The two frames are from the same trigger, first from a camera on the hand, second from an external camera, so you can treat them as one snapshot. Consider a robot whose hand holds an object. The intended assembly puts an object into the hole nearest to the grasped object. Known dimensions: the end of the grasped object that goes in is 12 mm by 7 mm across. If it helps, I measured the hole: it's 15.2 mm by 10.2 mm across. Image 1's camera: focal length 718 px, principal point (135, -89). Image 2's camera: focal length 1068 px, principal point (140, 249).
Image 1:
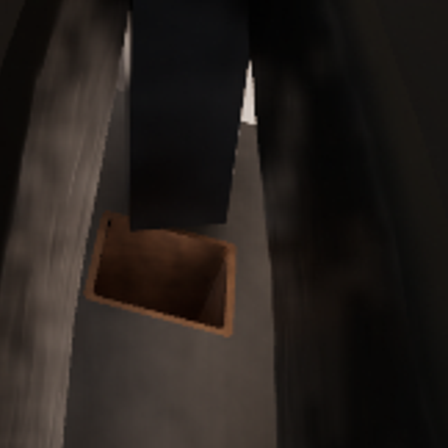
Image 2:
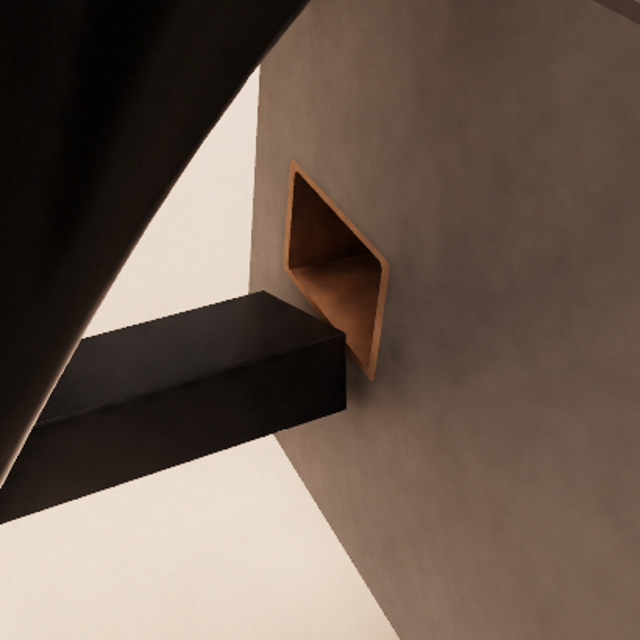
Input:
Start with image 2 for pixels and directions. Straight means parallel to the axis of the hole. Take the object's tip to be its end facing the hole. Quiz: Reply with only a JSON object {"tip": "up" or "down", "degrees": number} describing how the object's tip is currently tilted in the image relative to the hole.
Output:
{"tip": "up", "degrees": 3}
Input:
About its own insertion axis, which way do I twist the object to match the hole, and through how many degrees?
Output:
Clockwise, through 15 degrees.
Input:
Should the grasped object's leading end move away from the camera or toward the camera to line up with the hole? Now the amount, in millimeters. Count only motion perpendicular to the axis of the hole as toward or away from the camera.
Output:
Toward, 5.2 mm
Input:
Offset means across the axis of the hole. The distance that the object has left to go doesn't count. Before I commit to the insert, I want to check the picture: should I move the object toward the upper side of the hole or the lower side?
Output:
Move it toward the upper side in the picture.
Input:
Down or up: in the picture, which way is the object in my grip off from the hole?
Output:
down
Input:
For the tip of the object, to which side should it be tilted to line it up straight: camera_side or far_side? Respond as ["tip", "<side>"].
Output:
["tip", "camera_side"]
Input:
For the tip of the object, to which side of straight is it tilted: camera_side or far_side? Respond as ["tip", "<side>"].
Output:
["tip", "far_side"]
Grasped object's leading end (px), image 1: (174, 202)
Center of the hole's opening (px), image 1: (163, 269)
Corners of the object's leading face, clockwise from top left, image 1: (124, 182), (216, 174), (227, 224), (129, 233)
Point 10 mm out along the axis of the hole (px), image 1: (182, 218)
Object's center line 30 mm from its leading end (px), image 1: (186, 31)
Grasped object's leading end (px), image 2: (304, 347)
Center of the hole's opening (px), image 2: (330, 266)
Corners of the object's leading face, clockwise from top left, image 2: (264, 288), (348, 332), (349, 410), (266, 360)
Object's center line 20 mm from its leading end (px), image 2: (93, 410)
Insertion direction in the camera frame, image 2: [0.95, -0.18, 0.25]
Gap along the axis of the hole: 1.7 mm
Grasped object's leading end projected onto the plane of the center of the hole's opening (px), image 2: (322, 343)
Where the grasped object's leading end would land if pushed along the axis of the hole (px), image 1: (171, 210)
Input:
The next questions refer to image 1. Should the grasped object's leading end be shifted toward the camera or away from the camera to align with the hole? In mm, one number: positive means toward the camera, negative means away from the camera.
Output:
7.9
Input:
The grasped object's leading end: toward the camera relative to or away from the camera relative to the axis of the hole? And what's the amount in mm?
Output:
Away, 7.9 mm
